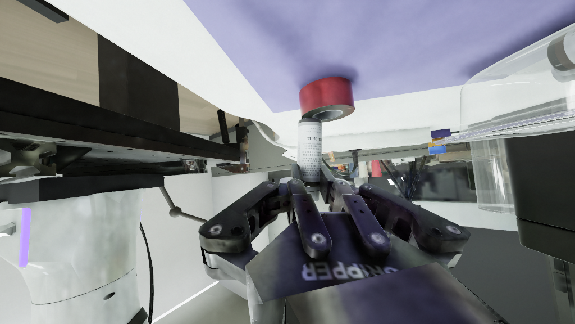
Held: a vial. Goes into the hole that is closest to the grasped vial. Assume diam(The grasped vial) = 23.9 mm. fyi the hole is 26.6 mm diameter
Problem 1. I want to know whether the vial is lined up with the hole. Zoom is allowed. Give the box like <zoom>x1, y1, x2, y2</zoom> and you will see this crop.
<zoom>230, 100, 370, 240</zoom>
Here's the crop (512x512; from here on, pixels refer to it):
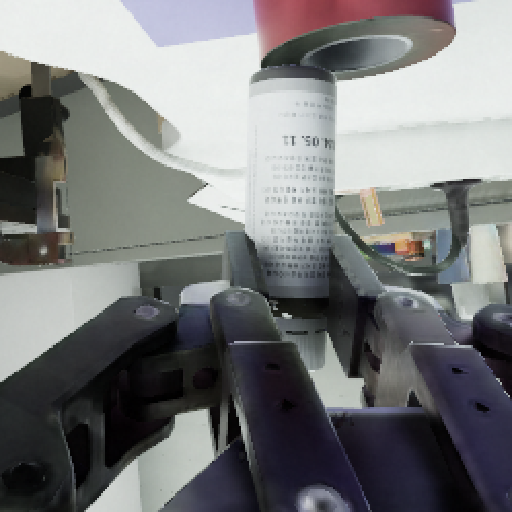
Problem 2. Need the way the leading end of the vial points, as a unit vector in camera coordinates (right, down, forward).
[0.03, -1.00, 0.02]
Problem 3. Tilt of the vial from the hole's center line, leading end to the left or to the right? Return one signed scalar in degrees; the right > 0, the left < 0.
7
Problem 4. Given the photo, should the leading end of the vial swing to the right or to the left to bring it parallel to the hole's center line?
left
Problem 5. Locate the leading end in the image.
[292, 75]
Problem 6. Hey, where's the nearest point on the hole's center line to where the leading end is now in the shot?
[357, 70]
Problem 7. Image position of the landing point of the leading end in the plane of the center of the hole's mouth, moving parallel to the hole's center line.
[291, 60]
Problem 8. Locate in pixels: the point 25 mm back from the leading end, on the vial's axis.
[290, 167]
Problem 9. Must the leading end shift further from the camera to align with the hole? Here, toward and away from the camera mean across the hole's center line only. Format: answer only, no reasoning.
yes
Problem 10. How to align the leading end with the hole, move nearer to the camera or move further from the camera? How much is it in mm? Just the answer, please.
4 mm further
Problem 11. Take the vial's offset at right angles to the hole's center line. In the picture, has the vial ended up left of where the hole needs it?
Yes
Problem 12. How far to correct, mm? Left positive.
-17 mm
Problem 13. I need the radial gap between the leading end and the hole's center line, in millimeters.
18
